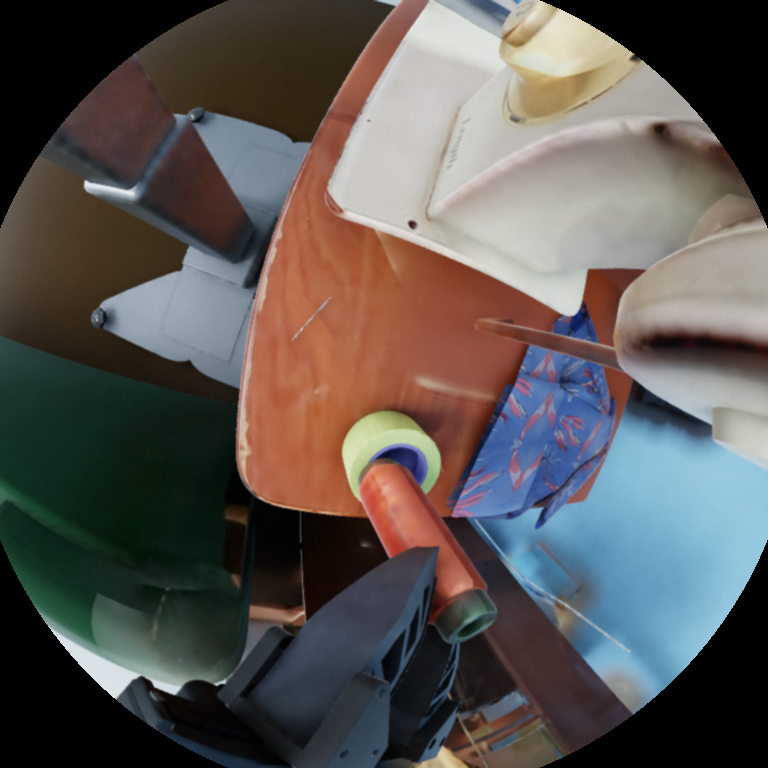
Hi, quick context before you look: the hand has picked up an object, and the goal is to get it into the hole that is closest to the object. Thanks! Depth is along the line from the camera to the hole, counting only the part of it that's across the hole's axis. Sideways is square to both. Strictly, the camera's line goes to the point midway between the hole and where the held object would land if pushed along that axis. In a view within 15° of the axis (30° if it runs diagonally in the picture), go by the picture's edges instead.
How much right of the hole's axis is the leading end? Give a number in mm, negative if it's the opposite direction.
-11.0
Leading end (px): (381, 479)
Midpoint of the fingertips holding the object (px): (453, 564)
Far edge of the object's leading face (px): (390, 495)
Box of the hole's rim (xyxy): [368, 447, 424, 497]
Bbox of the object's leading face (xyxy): [358, 457, 403, 498]
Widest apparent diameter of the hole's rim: 58 px
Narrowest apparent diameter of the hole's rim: 47 px
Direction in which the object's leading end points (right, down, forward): [-0.31, -0.21, 0.93]
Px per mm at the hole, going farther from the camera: 1.2
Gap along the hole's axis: 1.8 mm
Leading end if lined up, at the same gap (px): (397, 474)
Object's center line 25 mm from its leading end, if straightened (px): (391, 501)
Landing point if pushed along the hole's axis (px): (380, 477)
